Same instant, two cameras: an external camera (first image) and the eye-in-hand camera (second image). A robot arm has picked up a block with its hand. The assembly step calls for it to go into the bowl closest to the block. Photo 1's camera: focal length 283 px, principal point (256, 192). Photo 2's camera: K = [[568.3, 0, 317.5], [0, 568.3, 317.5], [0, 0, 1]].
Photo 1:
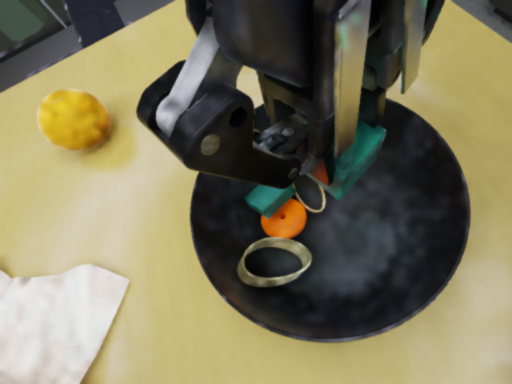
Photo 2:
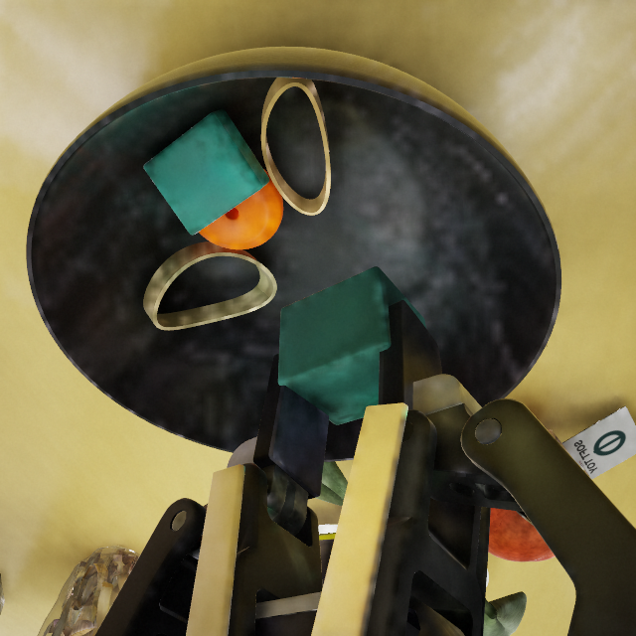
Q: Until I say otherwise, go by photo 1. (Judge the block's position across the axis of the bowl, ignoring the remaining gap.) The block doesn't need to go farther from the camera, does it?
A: No, it doesn't.

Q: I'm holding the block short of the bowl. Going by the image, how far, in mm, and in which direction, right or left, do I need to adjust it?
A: 17.1 mm, left

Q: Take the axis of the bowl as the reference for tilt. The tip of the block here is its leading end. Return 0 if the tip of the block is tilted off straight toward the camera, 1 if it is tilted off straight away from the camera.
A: 1

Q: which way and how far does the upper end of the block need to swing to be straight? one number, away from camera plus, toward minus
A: +7°

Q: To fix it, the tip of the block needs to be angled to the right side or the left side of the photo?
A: It needs to be angled to the right side.

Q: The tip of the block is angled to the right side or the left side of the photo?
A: It is angled to the left side.
